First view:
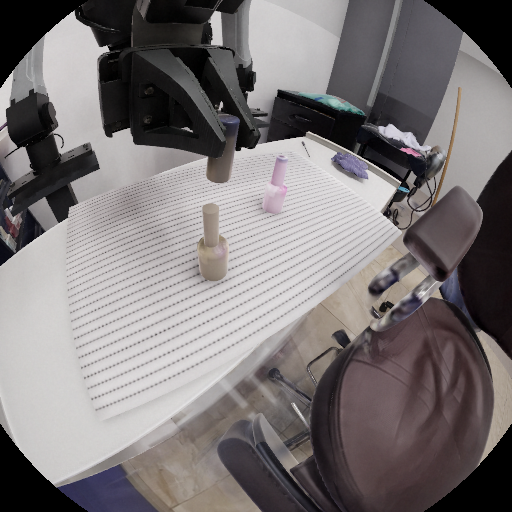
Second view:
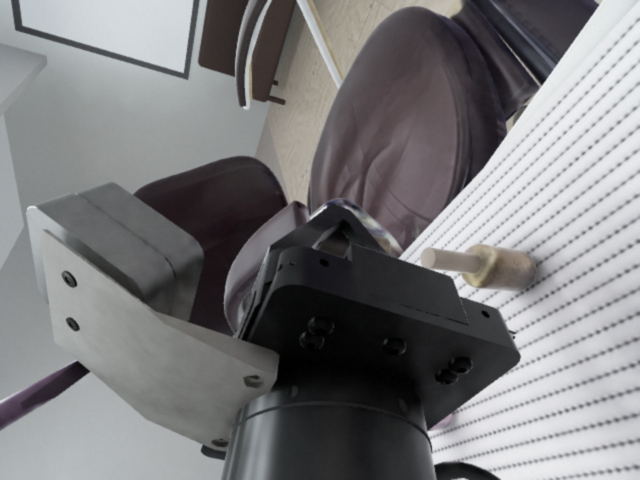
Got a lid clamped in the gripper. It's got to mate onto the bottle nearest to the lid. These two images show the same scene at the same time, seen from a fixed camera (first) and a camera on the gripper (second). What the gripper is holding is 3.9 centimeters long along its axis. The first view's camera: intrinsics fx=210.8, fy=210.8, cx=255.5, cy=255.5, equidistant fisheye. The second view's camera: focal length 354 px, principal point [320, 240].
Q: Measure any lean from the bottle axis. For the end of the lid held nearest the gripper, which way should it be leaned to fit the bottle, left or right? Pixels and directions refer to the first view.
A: left
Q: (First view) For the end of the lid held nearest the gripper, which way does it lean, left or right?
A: right
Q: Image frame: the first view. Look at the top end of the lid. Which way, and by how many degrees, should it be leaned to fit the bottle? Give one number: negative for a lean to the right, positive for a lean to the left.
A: +3.8°
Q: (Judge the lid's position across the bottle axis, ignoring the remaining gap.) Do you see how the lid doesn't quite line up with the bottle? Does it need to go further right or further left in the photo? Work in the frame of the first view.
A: It needs to go further left.
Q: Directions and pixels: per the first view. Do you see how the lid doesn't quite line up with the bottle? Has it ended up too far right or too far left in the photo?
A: It's ended up too far right.
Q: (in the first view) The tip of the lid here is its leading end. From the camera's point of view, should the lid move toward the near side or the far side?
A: Toward the far side.
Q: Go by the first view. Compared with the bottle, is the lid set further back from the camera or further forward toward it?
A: Further forward
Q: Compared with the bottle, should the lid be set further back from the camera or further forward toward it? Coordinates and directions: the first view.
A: Further back
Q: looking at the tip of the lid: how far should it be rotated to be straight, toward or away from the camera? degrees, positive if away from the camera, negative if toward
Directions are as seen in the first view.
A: -5.9°
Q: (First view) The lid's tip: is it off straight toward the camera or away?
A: Away, by 5.9°.
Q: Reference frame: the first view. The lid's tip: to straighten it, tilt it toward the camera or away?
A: Toward, by 5.9°.
